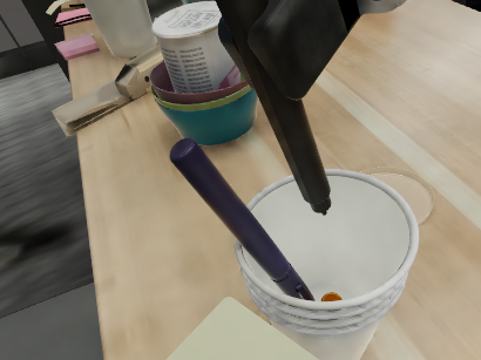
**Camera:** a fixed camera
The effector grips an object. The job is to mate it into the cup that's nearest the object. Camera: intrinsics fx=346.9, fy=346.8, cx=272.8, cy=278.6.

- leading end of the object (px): (324,214)
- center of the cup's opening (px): (323,228)
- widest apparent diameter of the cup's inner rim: 171 px
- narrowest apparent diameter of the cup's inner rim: 127 px
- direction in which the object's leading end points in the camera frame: [0.34, 0.41, 0.85]
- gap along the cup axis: 4.6 mm
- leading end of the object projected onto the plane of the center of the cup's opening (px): (324,221)
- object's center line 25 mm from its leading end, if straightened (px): (324,165)
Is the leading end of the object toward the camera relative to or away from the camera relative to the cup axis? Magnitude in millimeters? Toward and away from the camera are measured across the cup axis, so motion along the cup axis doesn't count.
away, 3.7 mm
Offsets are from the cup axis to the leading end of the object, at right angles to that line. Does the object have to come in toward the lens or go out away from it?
in
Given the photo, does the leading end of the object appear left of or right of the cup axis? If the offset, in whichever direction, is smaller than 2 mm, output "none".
none
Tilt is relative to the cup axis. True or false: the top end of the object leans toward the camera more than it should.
True
